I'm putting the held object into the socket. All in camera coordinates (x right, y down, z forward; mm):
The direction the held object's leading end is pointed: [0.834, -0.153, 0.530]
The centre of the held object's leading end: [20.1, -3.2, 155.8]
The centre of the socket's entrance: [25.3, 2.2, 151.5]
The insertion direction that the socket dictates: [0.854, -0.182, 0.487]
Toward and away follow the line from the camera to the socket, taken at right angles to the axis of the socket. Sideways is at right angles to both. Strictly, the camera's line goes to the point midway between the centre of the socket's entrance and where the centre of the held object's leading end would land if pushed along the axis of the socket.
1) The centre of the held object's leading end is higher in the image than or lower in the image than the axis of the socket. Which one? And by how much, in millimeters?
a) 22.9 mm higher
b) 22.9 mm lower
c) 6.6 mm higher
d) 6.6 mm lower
c
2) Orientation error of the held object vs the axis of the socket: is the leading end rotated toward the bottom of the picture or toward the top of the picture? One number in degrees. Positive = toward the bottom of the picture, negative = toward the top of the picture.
1
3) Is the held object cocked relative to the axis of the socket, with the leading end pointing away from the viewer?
yes
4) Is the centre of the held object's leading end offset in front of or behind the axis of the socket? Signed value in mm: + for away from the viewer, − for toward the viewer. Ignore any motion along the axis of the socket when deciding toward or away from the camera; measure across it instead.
5.5
